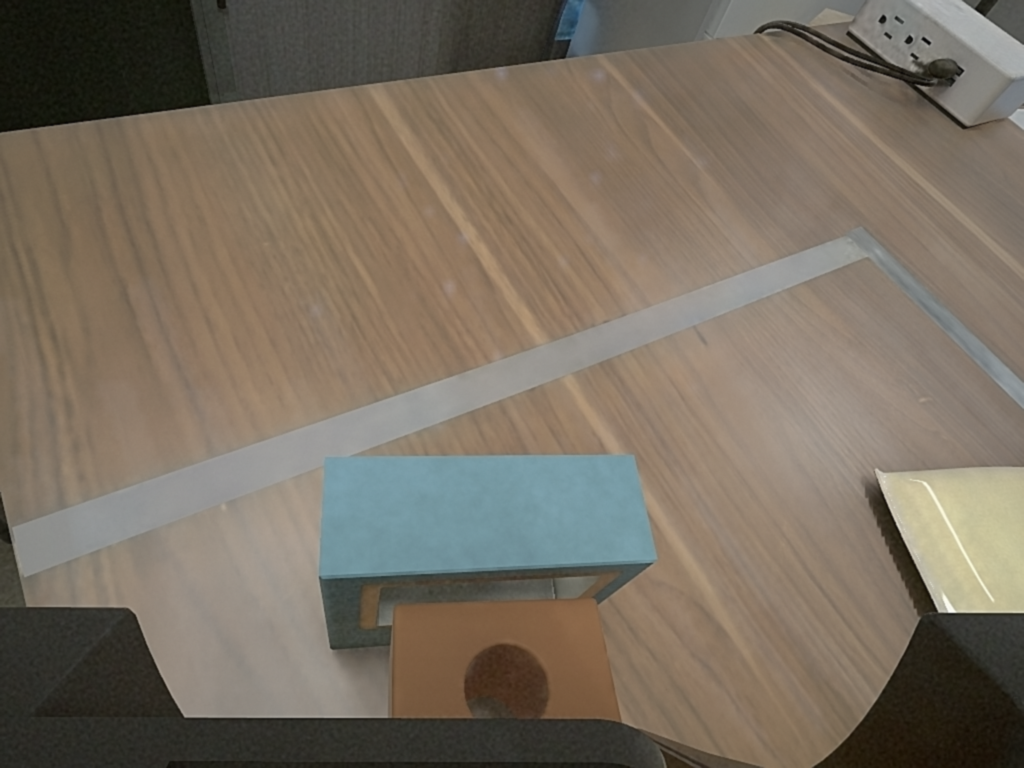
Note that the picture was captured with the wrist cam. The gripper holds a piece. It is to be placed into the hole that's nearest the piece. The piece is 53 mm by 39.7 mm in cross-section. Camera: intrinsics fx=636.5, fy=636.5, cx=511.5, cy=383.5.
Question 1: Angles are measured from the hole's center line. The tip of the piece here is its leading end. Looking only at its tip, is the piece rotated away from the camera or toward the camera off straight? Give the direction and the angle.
Away from the camera, 12°
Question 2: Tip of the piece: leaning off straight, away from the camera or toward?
Away
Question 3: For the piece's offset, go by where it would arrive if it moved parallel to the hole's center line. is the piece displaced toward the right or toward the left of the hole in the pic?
toward the right
